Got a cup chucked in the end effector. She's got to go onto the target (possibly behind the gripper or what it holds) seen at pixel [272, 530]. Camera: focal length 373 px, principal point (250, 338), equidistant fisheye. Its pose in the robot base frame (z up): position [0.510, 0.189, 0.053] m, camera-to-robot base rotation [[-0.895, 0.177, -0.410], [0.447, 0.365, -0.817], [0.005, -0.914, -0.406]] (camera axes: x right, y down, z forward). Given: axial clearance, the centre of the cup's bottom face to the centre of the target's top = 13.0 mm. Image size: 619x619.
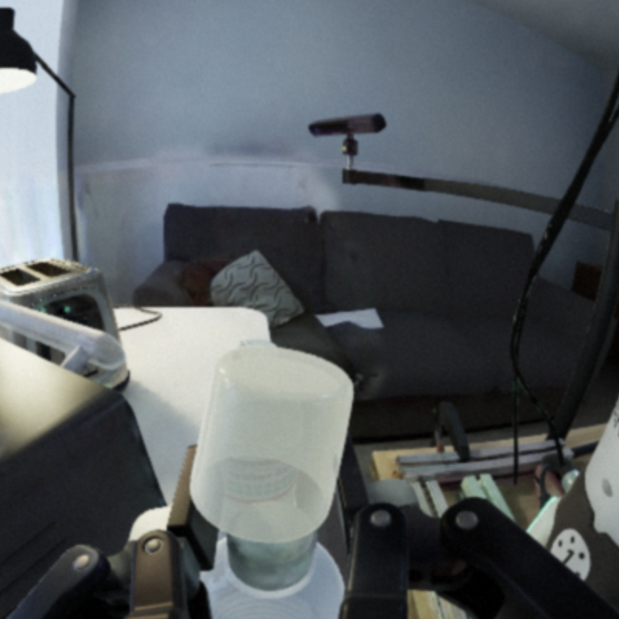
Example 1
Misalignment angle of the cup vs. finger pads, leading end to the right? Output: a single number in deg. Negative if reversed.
-21
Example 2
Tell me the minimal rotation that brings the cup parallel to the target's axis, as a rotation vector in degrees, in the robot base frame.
[-3, 11, 0]
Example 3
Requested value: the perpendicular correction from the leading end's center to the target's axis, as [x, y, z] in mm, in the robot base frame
[-1.4, 5.3, 0.0]
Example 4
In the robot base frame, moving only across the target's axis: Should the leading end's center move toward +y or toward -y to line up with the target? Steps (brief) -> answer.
Move to the right ≈ 3.9 mm, along [-0.86, 0.51, 0.00]
Move away from the viewer ≈ -3.8 mm, along [-0.51, -0.86, 0.00]
y: 3.9 × 0.51 + -3.8 × -0.86 = 5.3 mm
Answer: +y
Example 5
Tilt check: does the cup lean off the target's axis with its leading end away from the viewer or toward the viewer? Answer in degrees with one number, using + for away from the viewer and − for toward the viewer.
-8
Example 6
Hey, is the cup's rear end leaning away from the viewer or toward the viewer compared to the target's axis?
Away
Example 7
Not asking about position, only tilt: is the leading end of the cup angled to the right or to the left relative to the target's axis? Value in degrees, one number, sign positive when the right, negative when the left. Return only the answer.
-8
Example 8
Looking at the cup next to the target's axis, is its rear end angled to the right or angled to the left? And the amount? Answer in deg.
8 degrees right
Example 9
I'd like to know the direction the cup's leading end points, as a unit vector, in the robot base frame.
[0.19, 0.06, -0.98]
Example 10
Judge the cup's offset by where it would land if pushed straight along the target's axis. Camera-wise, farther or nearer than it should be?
Farther
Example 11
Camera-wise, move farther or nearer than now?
Nearer
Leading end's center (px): (260, 492)
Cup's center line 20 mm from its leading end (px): (273, 433)
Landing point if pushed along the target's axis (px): (259, 520)
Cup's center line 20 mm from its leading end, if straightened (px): (262, 438)
